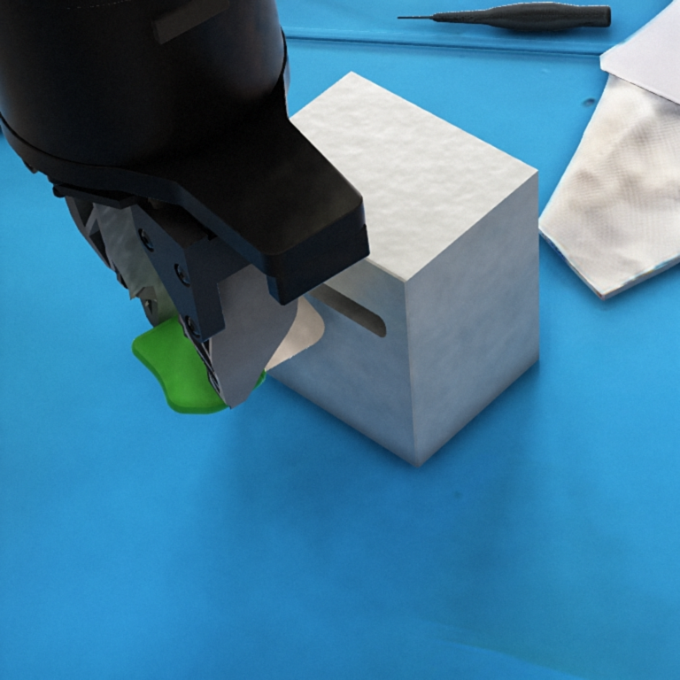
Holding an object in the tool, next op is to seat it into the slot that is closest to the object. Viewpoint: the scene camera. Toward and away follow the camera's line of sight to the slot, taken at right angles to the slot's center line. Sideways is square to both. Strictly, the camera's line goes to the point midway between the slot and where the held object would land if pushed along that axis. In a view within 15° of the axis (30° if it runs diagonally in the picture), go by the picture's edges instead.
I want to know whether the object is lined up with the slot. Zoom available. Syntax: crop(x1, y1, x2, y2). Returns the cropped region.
crop(140, 150, 510, 520)
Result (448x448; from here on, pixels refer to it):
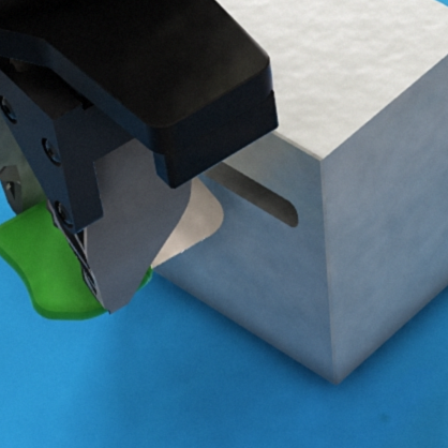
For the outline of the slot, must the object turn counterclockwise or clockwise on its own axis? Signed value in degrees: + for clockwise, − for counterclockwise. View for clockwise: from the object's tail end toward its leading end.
-16
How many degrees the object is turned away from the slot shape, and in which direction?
16° clockwise
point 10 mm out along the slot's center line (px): (213, 212)
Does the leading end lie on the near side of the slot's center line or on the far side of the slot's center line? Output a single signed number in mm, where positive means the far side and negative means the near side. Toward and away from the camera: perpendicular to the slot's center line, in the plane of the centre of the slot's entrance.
9.2
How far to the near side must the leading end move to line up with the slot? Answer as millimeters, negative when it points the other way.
9.2
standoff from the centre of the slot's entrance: 2.3 mm
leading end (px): (200, 180)
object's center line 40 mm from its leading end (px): (51, 269)
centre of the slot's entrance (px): (244, 186)
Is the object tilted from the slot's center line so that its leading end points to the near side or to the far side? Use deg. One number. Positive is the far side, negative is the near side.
-6
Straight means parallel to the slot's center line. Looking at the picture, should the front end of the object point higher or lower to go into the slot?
higher
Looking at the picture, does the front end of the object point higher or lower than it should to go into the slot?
lower
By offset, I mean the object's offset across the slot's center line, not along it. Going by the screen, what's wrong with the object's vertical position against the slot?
It's high
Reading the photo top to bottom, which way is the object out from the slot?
Toward the top
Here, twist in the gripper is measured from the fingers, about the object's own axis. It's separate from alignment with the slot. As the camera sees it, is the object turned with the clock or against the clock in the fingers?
with
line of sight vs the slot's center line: 60°
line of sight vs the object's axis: 67°
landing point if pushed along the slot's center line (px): (207, 174)
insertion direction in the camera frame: [0.67, -0.56, 0.48]
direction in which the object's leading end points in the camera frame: [0.79, -0.48, 0.39]
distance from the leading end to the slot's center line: 11.7 mm
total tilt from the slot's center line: 10°
